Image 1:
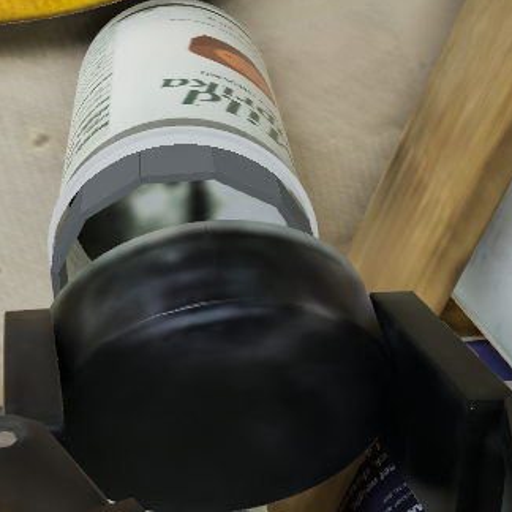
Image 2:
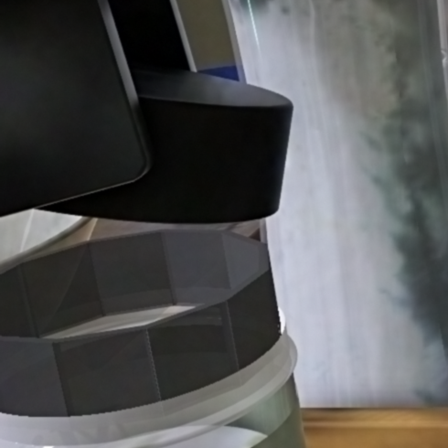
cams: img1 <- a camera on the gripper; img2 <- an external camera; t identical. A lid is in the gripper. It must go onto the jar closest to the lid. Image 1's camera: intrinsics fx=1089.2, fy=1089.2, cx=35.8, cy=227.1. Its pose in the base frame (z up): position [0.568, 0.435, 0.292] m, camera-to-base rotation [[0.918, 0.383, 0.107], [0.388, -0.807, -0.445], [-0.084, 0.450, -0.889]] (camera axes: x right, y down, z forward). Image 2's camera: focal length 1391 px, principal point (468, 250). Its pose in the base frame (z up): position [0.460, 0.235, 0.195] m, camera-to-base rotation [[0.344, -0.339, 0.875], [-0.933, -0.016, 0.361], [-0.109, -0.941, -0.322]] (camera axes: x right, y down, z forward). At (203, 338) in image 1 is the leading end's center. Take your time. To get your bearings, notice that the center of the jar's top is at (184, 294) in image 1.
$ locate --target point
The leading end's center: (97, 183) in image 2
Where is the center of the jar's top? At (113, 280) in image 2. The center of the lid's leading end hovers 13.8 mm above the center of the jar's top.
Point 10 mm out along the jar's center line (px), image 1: (187, 325)
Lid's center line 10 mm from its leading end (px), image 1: (214, 389)
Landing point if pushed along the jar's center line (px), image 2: (116, 274)
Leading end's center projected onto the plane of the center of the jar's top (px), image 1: (199, 294)
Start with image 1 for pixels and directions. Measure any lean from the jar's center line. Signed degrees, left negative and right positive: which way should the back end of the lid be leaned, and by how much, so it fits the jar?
-5°
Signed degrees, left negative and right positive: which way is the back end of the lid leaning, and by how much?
+5°
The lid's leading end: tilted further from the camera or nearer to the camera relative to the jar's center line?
Nearer
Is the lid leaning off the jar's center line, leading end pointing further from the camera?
No
